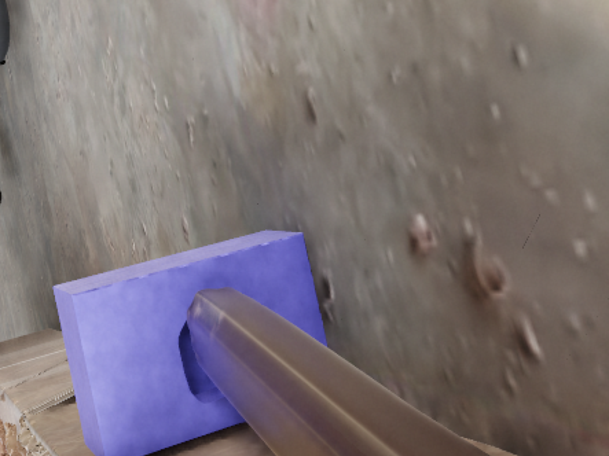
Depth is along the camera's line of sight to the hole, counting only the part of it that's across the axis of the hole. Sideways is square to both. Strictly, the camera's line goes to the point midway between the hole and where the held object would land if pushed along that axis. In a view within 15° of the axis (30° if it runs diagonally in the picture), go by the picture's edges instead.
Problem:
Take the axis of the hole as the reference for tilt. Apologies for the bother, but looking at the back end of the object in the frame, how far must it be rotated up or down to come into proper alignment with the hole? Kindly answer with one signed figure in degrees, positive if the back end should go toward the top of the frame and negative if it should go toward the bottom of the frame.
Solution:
+5°
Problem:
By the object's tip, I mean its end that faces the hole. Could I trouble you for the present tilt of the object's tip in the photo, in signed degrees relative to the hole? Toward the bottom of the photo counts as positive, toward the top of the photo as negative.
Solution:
-5°
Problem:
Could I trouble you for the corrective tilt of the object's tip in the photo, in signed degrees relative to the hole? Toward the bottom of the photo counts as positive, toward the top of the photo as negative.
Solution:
+5°
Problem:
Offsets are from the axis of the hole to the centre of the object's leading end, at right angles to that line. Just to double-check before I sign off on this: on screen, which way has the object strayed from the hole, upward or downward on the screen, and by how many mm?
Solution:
Upward, 8.8 mm
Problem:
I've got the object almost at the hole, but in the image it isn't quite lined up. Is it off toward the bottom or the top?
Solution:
top
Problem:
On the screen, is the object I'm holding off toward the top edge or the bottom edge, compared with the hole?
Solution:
top
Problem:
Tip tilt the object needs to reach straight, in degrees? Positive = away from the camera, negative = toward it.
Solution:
-8°
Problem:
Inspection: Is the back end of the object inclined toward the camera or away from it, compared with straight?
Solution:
The back end is inclined 8° toward the camera.
